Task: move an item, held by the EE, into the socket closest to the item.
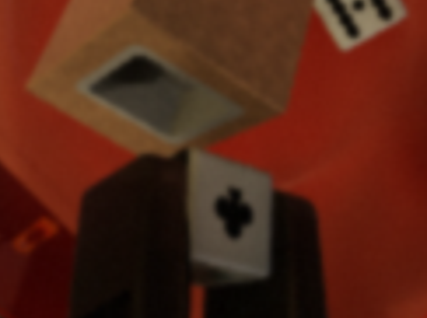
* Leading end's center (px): (201, 168)
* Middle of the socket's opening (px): (157, 99)
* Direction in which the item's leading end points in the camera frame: [0.07, -0.89, 0.45]
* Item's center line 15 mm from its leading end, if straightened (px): (172, 259)
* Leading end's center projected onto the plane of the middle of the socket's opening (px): (214, 126)
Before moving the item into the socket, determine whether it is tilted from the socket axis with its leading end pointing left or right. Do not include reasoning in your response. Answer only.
Left
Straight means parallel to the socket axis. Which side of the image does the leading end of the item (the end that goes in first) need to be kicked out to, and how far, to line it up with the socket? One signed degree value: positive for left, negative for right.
-12°
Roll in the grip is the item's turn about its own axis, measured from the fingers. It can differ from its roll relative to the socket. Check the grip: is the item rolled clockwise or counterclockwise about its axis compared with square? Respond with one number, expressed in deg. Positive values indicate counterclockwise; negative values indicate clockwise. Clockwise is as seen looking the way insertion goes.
-7
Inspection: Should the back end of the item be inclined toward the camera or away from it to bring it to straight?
The back end should be inclined 7° toward the camera.
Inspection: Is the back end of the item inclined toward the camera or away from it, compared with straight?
The back end is inclined 7° away from the camera.
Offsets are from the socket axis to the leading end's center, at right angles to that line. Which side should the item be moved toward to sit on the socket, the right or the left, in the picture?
left
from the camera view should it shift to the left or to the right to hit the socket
to the left
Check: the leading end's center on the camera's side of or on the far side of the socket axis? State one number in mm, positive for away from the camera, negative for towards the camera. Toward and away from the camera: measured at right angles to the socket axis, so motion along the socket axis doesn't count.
+2
